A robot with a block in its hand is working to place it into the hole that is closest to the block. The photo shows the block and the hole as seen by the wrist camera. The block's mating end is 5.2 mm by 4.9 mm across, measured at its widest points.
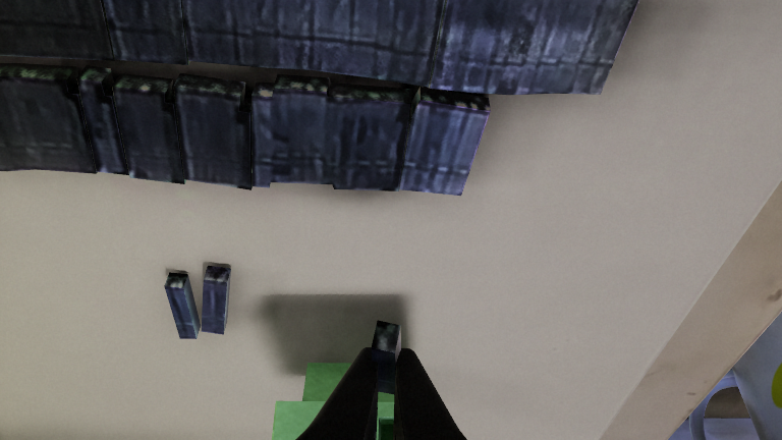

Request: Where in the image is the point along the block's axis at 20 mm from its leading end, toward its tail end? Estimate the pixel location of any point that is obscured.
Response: (379, 342)
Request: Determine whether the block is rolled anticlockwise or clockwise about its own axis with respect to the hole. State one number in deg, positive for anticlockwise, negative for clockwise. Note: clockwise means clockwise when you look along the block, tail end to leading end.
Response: -10.1
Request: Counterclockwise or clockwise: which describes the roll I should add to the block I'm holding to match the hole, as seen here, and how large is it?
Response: Counterclockwise, 10.1°.
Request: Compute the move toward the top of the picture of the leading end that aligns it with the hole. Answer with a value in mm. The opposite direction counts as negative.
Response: -4.0
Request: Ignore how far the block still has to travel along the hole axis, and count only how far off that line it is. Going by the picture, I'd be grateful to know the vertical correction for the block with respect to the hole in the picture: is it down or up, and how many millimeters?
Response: Down, 4.0 mm
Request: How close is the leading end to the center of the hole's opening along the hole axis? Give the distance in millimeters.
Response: Can't tell exactly from nearly end-on: roughly 31 to 47 mm. A side view would help.
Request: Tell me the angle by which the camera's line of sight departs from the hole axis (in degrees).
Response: 9.1°
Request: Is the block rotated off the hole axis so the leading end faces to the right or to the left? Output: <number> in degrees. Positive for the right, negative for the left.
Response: +0.9
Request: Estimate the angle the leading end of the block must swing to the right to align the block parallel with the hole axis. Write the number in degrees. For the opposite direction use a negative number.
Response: -0.9
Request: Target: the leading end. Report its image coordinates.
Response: (387, 380)
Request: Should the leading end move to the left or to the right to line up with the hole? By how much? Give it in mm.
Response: Left, 0.8 mm
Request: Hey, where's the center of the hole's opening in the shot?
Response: (390, 428)
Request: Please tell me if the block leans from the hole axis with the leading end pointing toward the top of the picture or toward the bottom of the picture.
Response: Down
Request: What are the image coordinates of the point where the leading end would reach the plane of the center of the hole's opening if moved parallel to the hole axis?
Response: (393, 411)
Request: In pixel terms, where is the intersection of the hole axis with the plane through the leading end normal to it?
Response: (383, 401)
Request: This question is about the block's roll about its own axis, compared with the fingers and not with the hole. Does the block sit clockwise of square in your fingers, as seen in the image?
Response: Yes
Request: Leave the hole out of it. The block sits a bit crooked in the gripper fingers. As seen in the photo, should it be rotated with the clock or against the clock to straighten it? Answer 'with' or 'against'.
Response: against
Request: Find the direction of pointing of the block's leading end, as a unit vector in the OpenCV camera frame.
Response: [0.06, 0.55, 0.83]
